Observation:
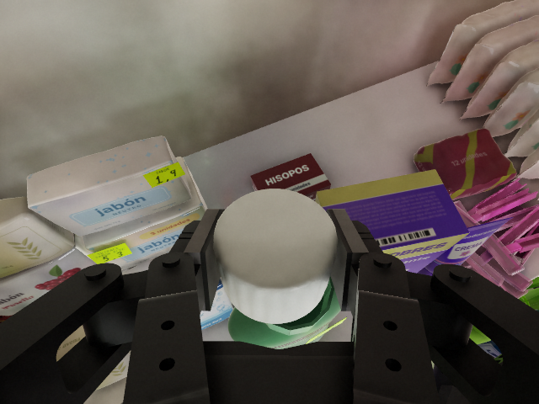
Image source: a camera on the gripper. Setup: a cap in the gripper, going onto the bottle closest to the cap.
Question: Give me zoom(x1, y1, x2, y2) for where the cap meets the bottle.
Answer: zoom(140, 174, 370, 404)
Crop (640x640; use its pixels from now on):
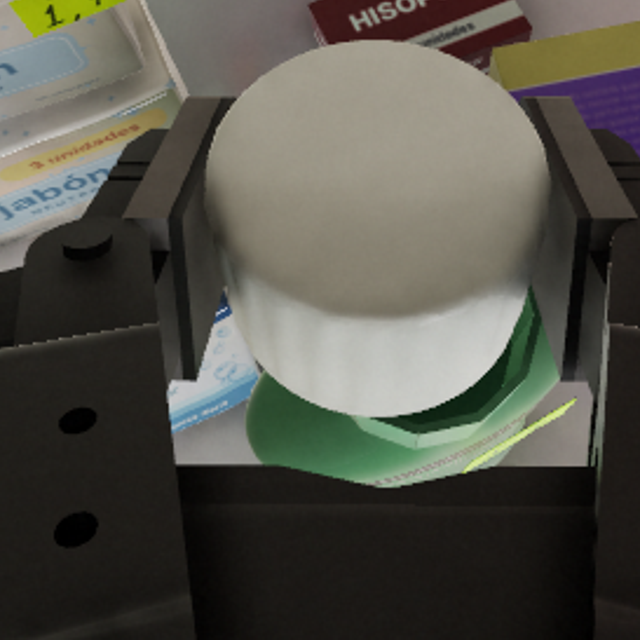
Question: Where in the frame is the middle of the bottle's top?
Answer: (422, 308)
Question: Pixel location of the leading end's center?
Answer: (375, 276)
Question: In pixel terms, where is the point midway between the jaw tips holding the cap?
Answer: (377, 169)
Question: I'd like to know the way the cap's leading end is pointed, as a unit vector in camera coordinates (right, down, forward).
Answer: [0.00, 0.59, 0.81]
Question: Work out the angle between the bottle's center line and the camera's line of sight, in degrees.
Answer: 12
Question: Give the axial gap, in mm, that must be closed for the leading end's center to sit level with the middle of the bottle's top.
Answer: Unclear when looking along the axis: about 2 to 18 mm. A look from the side would help.
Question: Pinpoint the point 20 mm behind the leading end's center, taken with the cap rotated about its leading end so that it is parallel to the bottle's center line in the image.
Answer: (372, 238)
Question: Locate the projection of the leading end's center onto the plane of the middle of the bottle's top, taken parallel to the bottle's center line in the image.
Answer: (377, 292)
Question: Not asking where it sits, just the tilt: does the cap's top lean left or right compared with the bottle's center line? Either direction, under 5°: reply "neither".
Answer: neither
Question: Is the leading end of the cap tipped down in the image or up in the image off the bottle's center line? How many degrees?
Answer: 9° down
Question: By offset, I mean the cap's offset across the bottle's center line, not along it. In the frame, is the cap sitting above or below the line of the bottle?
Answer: Above
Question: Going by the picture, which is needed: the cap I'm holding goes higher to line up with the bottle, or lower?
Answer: lower
